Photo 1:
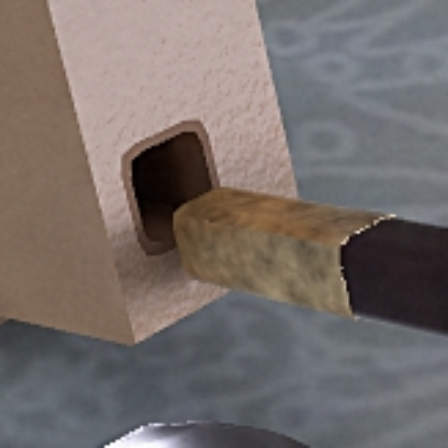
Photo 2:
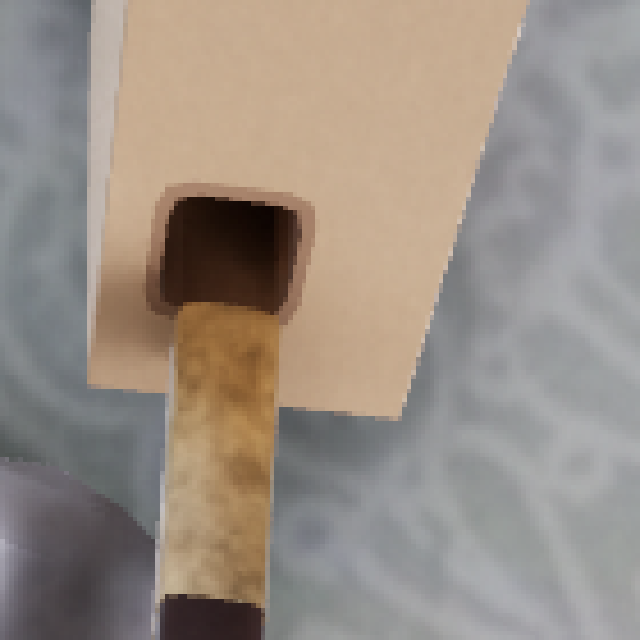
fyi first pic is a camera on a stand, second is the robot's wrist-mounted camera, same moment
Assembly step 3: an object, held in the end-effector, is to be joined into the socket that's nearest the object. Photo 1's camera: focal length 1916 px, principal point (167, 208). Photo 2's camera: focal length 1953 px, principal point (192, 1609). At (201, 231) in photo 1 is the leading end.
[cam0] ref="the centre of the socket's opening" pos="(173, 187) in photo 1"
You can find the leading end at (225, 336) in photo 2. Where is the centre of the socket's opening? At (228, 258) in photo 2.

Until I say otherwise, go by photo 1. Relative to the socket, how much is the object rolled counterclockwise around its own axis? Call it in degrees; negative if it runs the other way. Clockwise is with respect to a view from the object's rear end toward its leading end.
+1

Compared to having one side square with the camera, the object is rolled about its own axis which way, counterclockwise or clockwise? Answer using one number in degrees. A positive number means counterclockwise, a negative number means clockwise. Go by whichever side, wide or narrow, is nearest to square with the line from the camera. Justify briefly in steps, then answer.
Across its leading end, its midline runs from (192, 194) to (210, 268)
Square to the camera, that would run from (209, 192) to (193, 271)
So it's rolled about 32° counterclockwise
Final answer: +32

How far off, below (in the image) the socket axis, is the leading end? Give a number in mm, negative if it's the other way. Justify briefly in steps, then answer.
Leading end at (201, 231), socket at (173, 187)
Gap along the axis ≈ 1.8 mm
Pushed straight in, it lands at (187, 229)
Its miss has a component of 40.0 px toward the bottom of the picture
Scale that way ≈ 11.41 px/mm
Offset = 40.0 / 11.41 = 3.5 mm
Final answer: +3.5

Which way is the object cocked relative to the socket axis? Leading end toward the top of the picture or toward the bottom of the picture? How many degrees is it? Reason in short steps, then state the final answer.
Leading end at (201, 231)
20 mm back along its center line: (358, 263)
If it were straight, that would be at (367, 256)
The difference has a component of 8.2 px toward the bottom of the picture
At about 12.62 px/mm, that's 8.2 / 12.62 = 0.6 mm
Its rear end leans asin(0.6 / 20) = 2° that way, so its leading end points toward the top of the picture
Final answer: up, 2°

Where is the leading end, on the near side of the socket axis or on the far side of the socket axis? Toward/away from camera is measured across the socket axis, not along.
far side

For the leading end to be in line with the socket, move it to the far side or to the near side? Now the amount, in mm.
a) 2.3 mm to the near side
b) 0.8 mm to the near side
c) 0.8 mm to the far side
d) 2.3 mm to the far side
a

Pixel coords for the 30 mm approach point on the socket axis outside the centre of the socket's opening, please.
(431, 219)

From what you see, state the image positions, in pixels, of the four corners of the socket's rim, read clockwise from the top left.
(125, 158), (197, 124), (219, 214), (148, 251)

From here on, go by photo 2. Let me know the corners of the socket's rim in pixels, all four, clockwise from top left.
(171, 191), (307, 208), (282, 320), (155, 306)

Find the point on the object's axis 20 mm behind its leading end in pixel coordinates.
(209, 606)

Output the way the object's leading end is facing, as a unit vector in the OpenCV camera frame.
[0.05, -0.98, 0.18]

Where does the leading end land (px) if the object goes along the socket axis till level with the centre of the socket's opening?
(225, 312)
